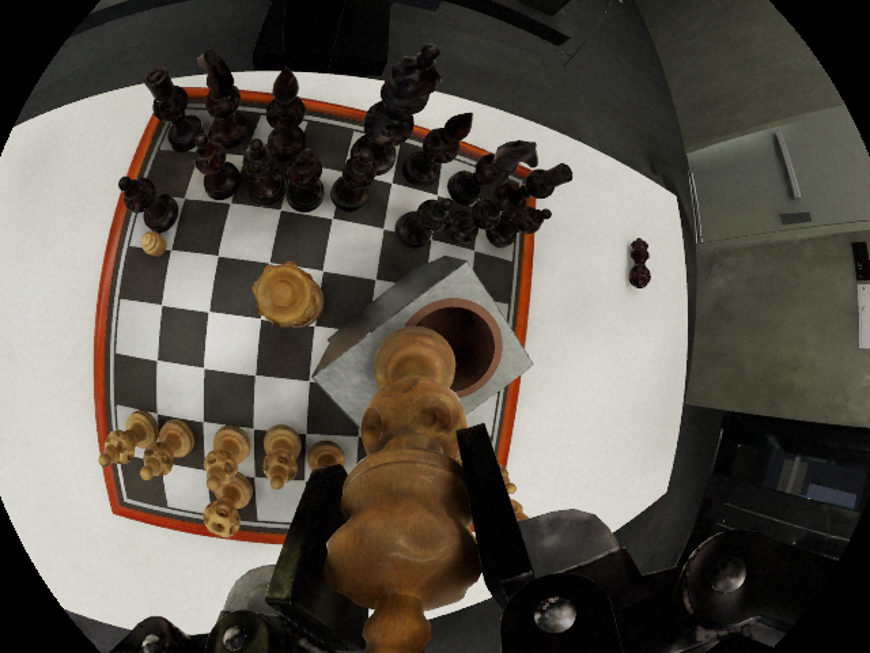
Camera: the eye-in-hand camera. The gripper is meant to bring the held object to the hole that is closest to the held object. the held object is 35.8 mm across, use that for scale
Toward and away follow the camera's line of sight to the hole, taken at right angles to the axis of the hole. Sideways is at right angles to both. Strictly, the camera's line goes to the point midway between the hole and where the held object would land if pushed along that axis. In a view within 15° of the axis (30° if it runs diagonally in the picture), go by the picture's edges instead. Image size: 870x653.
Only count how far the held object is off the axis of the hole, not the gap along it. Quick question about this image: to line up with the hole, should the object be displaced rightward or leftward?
It should be displaced rightward.
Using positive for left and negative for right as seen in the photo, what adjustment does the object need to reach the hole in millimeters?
-17.5 mm
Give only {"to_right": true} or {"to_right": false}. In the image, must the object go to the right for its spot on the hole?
{"to_right": true}
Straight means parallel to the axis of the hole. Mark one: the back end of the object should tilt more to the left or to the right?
right
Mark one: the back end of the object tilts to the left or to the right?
left
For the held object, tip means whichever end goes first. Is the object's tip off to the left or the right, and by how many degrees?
The right, 5°
